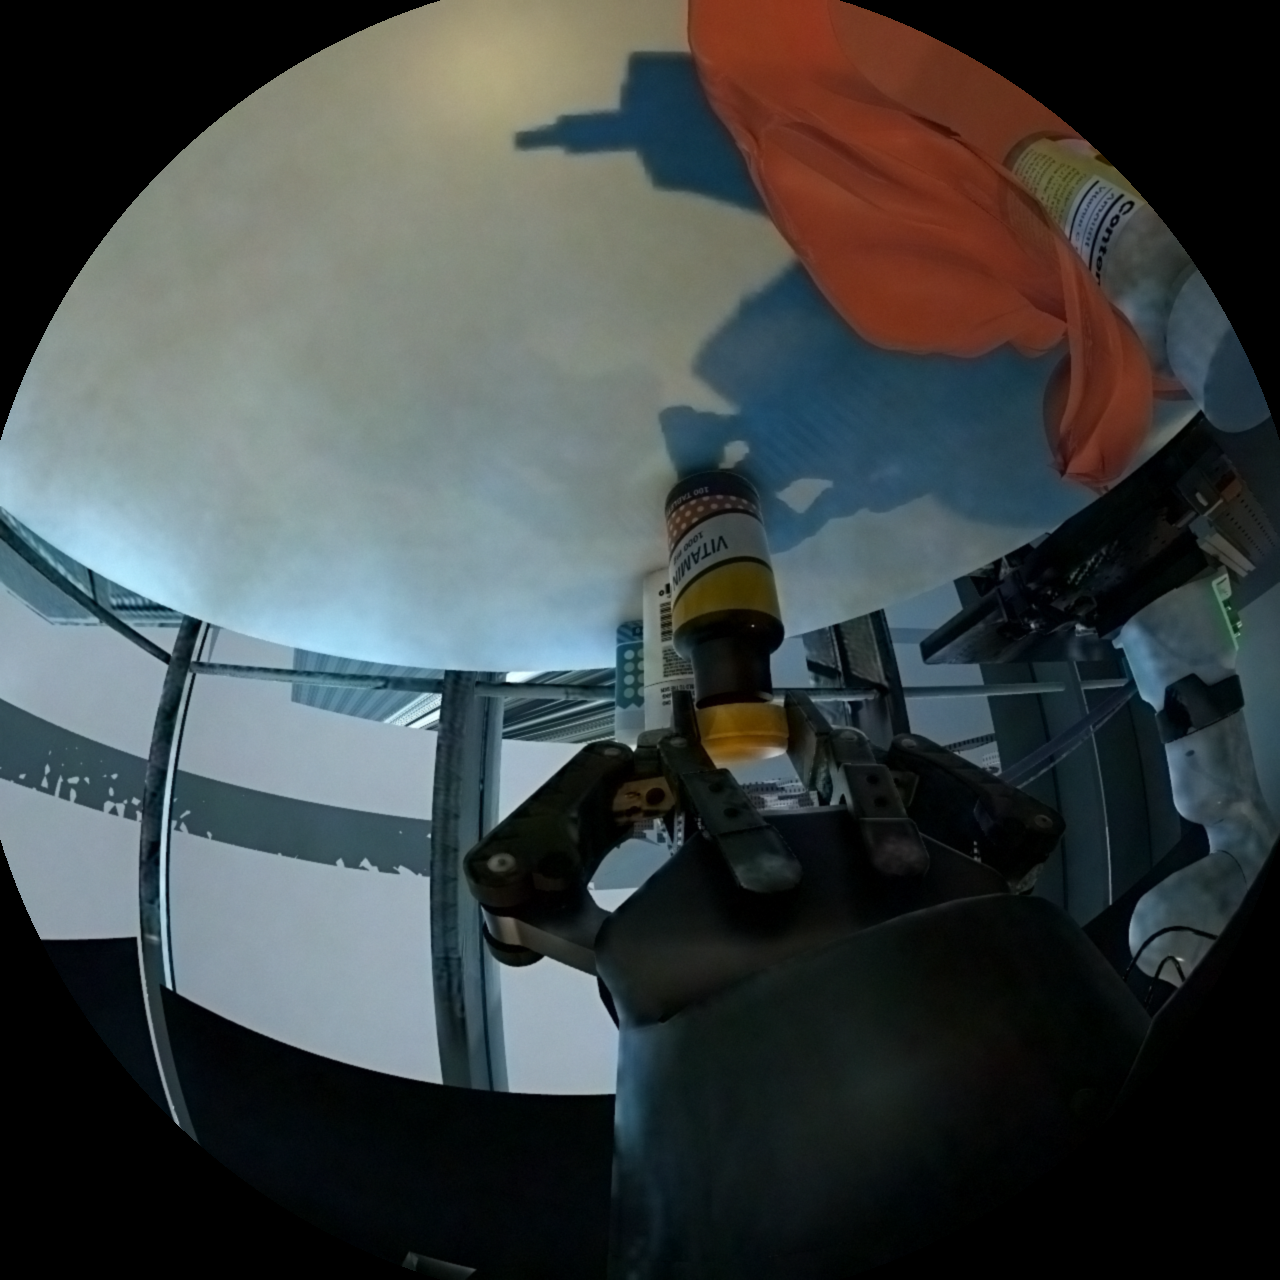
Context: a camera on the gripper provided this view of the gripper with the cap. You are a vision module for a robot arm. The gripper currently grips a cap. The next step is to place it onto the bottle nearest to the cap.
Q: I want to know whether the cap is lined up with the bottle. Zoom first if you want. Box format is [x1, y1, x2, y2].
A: [660, 620, 830, 790]
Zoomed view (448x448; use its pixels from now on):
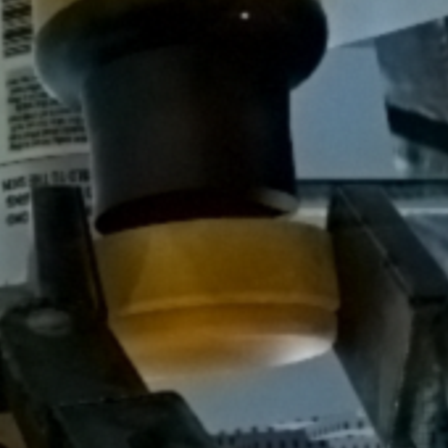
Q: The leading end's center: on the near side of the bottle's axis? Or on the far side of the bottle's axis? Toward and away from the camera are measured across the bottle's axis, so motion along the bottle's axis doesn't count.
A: Near side
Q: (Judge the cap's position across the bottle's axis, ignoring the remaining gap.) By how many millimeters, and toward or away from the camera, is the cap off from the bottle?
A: 6.2 mm toward the camera.
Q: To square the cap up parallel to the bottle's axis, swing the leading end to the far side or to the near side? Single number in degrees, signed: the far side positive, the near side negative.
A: 0.4
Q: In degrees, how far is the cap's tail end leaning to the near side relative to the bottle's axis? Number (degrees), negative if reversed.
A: -0.4
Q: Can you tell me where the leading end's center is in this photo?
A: (196, 255)
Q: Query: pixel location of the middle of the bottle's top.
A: (196, 218)
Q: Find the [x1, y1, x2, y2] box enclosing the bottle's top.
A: [92, 187, 299, 245]
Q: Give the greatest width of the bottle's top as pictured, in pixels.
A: 208
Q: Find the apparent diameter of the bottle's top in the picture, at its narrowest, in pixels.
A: 55
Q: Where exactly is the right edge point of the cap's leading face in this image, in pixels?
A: (332, 242)
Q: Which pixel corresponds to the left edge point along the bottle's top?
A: (93, 227)
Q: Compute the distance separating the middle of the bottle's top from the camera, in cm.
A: 18.6 cm
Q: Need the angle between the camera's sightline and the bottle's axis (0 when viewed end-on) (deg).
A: 74.6
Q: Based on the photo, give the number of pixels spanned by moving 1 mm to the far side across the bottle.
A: 1.7
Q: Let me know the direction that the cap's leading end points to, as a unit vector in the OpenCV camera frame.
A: [-0.02, -0.92, 0.40]
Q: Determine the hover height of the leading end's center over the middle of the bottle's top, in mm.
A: 7.2
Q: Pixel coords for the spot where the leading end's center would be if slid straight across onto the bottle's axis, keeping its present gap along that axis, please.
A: (200, 264)
